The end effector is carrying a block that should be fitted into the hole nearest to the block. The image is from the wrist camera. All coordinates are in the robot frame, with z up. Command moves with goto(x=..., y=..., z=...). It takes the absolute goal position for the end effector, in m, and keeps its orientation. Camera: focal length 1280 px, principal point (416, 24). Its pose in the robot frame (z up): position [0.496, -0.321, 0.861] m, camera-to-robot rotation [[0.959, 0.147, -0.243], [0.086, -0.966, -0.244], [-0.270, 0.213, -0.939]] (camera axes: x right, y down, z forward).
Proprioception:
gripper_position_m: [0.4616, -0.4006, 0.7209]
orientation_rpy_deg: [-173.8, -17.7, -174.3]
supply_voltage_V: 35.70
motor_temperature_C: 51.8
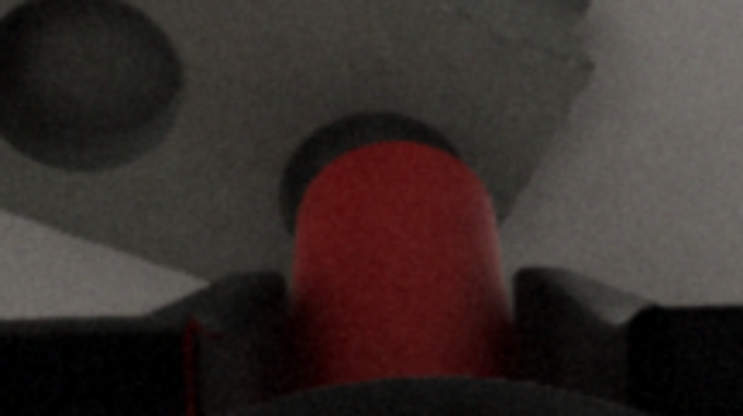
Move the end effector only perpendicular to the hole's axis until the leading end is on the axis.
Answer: goto(x=0.4597, y=-0.4049, z=0.7209)
